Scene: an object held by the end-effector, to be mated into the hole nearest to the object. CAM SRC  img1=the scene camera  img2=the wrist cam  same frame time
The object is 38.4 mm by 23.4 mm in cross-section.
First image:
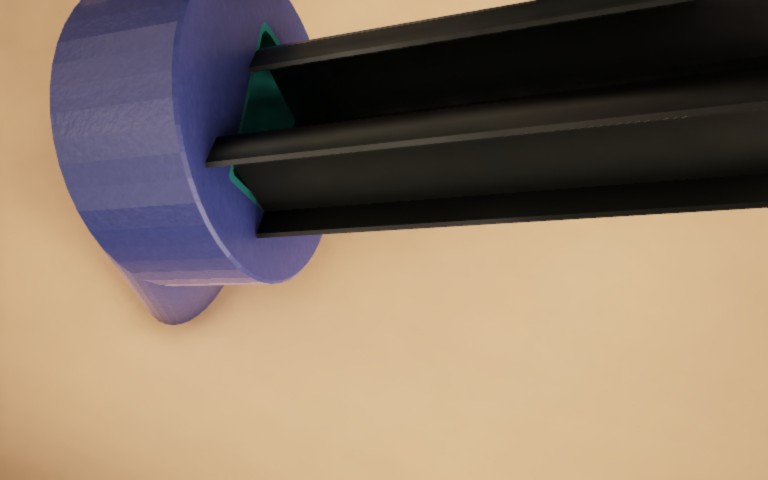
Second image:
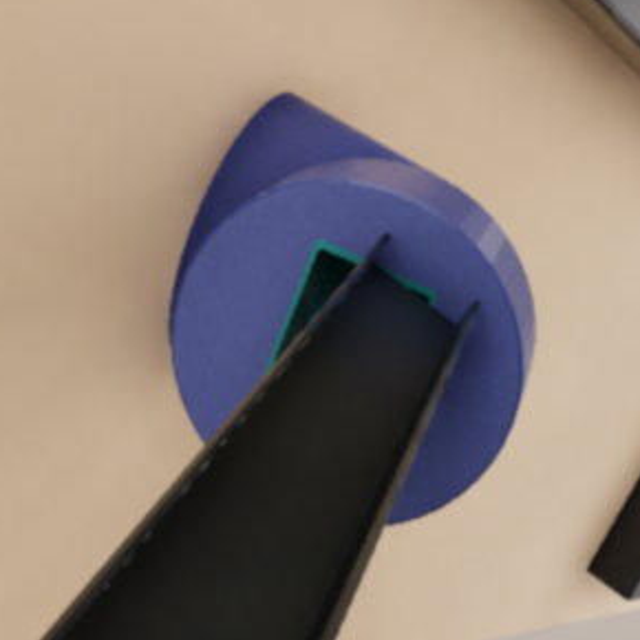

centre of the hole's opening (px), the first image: (274, 127)
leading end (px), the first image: (258, 140)
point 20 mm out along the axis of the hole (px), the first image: (353, 118)
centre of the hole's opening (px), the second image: (339, 357)
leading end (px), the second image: (379, 338)
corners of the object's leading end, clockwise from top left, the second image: (386, 230), (482, 301), (372, 442), (281, 372)
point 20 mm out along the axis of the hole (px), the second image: (315, 388)
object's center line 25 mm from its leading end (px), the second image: (354, 377)
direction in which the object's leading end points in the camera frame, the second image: [0.28, -0.17, 0.95]
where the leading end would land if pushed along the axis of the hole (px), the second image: (379, 337)
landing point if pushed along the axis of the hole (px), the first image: (257, 140)
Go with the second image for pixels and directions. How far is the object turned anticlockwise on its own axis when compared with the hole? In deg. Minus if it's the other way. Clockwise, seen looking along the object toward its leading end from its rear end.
-13.5
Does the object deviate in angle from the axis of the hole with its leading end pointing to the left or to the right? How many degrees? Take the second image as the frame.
left, 0.9°
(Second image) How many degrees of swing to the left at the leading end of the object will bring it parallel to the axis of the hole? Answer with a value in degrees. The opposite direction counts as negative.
-0.9
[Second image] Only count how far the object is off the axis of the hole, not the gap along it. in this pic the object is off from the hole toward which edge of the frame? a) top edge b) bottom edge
a
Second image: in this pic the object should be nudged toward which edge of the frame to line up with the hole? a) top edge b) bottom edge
b
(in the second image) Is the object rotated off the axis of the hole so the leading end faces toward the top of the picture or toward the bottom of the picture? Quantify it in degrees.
up, 0.5°
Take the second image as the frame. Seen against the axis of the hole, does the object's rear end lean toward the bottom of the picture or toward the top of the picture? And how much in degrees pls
down, 0.5°
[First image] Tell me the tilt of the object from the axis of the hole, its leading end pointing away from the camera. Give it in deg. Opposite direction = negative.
0.7
